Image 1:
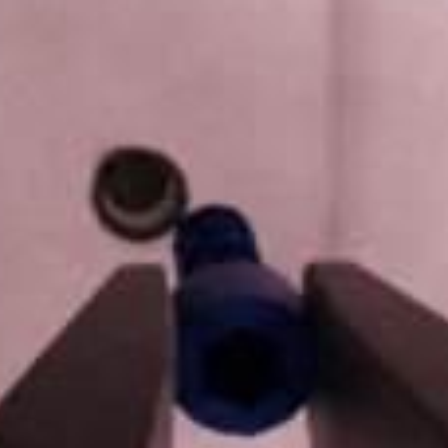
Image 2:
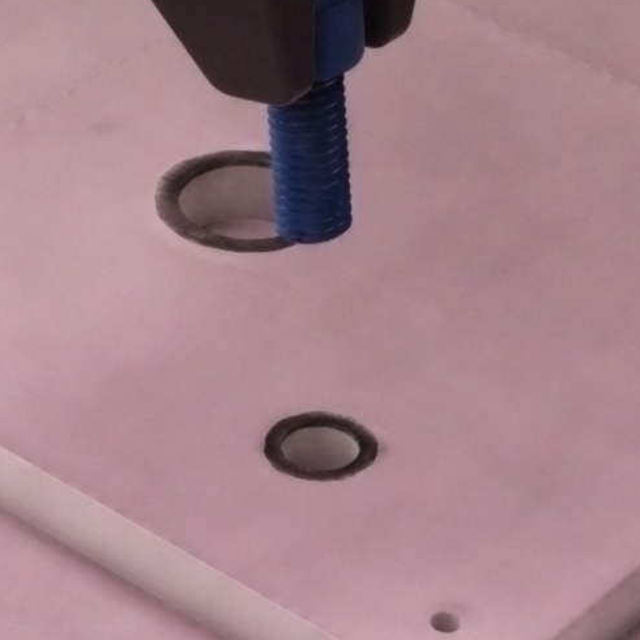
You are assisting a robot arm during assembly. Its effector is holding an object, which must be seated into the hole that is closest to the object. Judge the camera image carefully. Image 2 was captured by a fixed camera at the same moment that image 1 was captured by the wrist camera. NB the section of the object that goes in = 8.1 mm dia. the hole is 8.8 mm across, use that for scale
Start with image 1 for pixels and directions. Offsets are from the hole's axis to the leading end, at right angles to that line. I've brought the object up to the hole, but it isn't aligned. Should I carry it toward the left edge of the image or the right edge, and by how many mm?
The left edge, 6.1 mm
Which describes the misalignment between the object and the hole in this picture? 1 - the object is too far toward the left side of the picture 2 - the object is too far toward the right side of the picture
2
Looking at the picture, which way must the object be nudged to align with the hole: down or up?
Down
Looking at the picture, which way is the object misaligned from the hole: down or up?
Up
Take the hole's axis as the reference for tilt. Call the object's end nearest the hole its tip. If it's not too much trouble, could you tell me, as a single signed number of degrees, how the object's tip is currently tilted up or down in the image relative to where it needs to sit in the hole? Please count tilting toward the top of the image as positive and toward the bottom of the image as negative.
+8°
